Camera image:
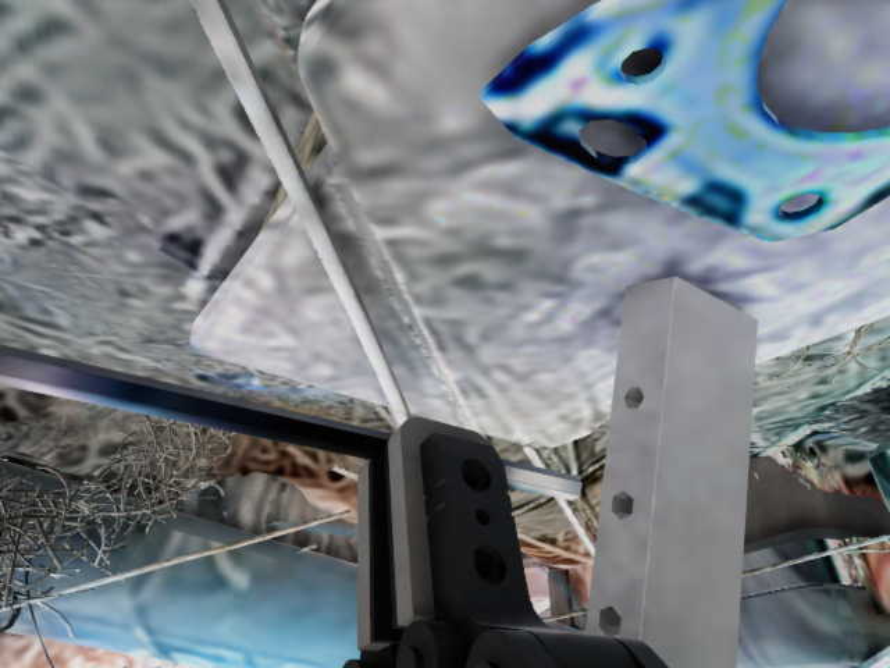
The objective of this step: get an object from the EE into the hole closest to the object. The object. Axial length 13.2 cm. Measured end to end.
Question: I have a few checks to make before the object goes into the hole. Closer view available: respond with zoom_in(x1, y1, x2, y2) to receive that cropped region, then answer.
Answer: zoom_in(480, 400, 640, 560)
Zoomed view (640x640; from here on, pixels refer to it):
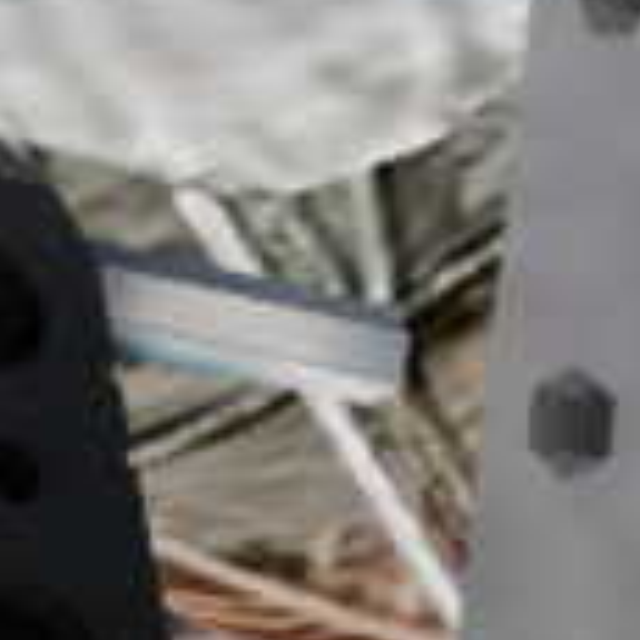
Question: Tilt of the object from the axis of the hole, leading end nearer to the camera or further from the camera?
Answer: Nearer
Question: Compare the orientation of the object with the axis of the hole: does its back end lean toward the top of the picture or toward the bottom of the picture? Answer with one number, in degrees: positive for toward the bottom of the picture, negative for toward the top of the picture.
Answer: -1
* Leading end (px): [376, 354]
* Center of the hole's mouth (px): [570, 423]
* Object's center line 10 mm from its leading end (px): [248, 327]
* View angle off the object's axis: 48°
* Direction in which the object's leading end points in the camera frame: [0.85, 0.28, 0.45]
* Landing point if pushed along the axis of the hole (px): [571, 394]
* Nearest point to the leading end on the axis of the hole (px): [374, 385]
